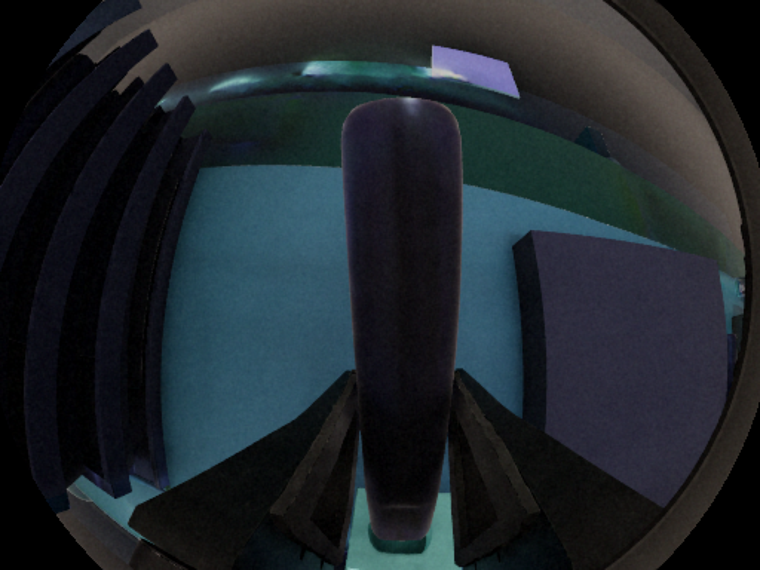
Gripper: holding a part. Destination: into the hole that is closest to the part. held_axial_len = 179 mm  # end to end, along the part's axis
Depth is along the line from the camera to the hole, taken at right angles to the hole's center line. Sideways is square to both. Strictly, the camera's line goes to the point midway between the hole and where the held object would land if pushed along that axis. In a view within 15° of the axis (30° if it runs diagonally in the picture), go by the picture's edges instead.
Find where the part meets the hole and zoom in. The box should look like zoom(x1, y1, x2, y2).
zoom(260, 340, 490, 570)
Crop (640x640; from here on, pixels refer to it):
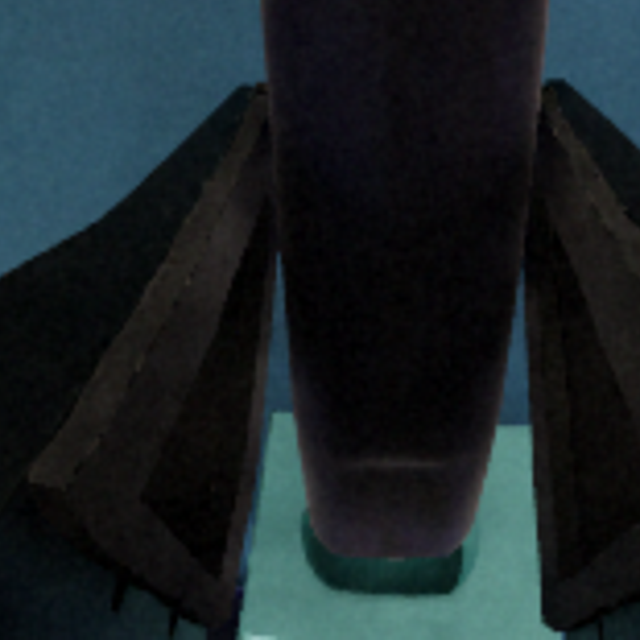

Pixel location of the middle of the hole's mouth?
(392, 529)

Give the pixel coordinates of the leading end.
(392, 502)

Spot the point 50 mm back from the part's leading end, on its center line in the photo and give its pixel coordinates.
(398, 367)

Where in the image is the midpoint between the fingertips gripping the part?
(403, 122)

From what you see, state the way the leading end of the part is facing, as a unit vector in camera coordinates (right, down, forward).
[0.03, 0.97, 0.25]

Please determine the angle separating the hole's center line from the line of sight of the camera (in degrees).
21°

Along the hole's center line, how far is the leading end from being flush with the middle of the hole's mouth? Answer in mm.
Unclear from this far: roughly 6 to 24 mm. A closer look would settle it.

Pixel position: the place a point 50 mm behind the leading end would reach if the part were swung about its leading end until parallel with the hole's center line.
(449, 389)

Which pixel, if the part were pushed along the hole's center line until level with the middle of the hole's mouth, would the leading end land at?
(383, 519)

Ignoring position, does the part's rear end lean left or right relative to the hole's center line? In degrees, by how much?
left, 10°

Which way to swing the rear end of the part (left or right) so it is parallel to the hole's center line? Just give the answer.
right
